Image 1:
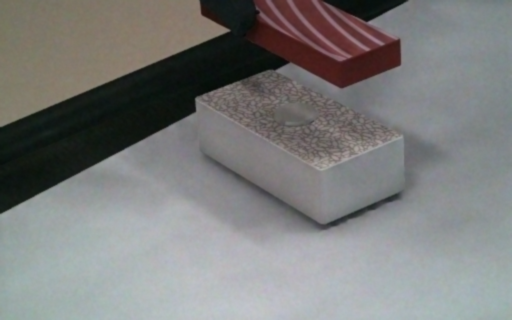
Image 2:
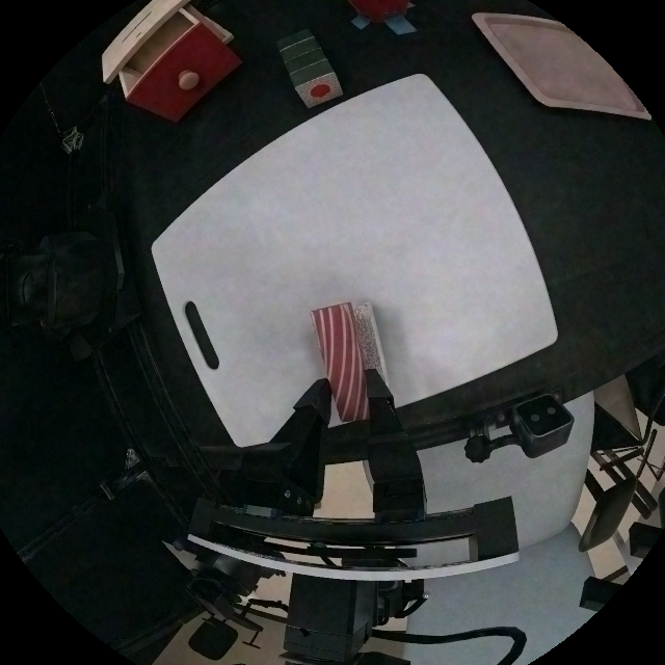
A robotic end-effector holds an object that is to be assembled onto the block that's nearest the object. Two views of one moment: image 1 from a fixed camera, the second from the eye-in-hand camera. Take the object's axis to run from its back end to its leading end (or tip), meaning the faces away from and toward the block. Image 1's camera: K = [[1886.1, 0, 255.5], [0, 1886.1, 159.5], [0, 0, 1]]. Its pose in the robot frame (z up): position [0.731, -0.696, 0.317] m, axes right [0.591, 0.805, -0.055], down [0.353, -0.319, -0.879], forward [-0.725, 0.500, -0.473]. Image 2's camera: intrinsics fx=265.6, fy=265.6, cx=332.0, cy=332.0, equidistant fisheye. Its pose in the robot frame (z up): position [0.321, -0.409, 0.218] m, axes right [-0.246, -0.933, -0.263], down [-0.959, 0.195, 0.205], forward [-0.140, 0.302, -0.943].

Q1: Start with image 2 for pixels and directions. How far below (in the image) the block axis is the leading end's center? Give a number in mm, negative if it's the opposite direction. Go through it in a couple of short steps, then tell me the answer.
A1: Leading end at (347, 362), block at (355, 355)
Gap along the axis ≈ 28.4 mm
Pushed straight on, it lands at (355, 350)
Its miss has a component of 4.9 px toward the top of the picture
Scale that way ≈ 1.27 px/mm
Offset = 4.9 / 1.27 = 3.9 mm
So: -3.9

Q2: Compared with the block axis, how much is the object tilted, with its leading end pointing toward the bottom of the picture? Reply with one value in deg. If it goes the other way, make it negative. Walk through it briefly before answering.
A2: Leading end at (347, 362)
10 mm back along its center line: (344, 367)
If it were straight, that would be at (343, 367)
The difference has a component of 0.3 px toward the top of the picture
At about 1.53 px/mm, that's 0.3 / 1.53 = 0.2 mm
Its back end leans asin(0.2 / 10) = 1° that way, so its leading end points toward the bottom of the picture
So: 1

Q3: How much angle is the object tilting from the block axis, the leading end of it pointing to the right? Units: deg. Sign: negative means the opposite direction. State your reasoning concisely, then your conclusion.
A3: Leading end at (347, 362)
10 mm back along its center line: (344, 367)
If it were straight, that would be at (343, 367)
The difference has a component of 0.2 px to the right
At about 1.59 px/mm, that's 0.2 / 1.59 = 0.1 mm
Its back end leans asin(0.1 / 10) = 1° that way, so its leading end points to the left
So: -1

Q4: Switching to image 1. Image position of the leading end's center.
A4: (297, 39)

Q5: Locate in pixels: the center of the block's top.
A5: (295, 112)

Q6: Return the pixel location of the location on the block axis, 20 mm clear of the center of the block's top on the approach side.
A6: (292, 58)

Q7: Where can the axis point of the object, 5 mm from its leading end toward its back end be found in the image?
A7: (296, 25)

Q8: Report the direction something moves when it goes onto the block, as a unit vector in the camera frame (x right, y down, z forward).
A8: [0.05, 0.88, 0.47]

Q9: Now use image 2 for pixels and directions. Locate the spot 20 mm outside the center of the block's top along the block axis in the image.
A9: (350, 363)

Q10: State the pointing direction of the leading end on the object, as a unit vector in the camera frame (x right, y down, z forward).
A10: [0.25, -0.19, 0.95]

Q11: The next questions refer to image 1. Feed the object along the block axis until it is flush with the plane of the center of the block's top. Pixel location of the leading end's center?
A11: (301, 116)

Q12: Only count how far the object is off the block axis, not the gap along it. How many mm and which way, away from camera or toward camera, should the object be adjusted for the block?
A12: 3.4 mm away from the camera.

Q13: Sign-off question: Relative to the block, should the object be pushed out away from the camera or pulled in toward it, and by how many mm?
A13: Out away from the camera, 3.4 mm

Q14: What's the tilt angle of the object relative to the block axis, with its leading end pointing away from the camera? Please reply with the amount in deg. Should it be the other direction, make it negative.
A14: 1
